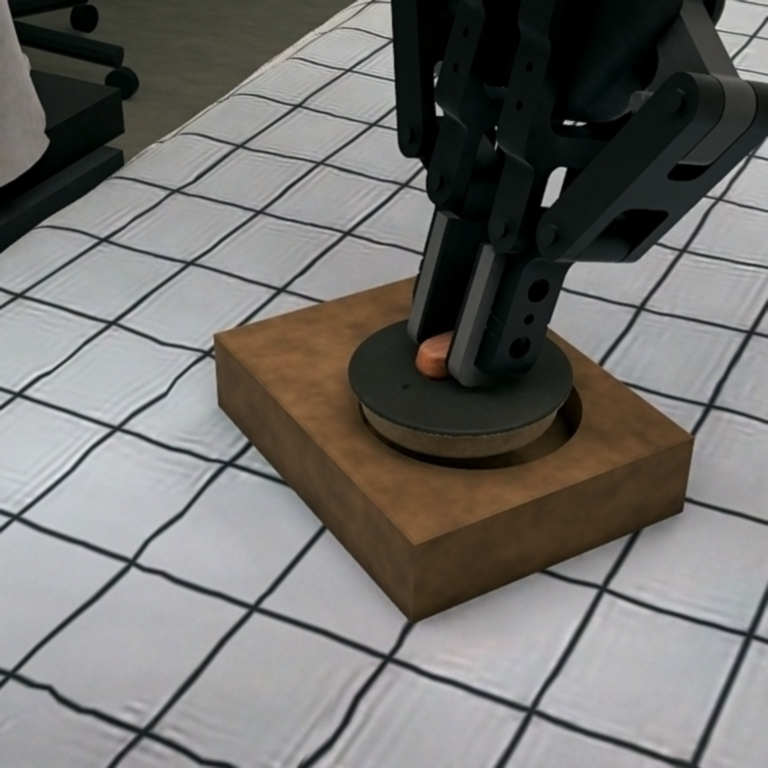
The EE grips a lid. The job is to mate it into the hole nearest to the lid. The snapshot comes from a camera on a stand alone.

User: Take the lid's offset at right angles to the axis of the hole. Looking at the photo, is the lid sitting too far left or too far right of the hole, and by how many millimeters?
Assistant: Too far left, 3.0 mm

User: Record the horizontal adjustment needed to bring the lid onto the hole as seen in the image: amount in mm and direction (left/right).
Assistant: 3.0 mm right

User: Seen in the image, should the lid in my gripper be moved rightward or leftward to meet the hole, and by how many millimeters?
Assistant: Rightward, 3.0 mm

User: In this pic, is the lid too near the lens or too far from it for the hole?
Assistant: Too near

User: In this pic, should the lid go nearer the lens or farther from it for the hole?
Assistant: Farther
